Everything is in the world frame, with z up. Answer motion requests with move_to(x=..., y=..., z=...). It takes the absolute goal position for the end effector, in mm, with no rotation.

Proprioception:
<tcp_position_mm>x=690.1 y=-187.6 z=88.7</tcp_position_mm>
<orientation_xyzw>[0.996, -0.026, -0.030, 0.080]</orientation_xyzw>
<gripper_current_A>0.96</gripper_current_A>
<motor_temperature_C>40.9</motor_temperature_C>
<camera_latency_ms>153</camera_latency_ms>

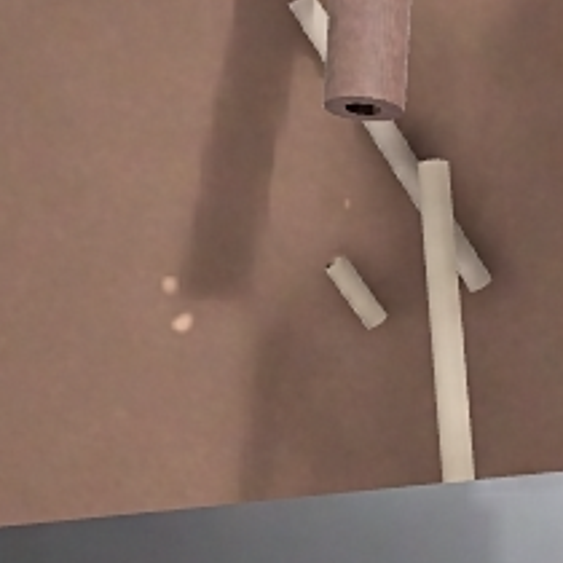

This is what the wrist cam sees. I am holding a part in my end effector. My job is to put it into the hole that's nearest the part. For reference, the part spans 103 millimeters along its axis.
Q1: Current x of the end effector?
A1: 690.1 mm
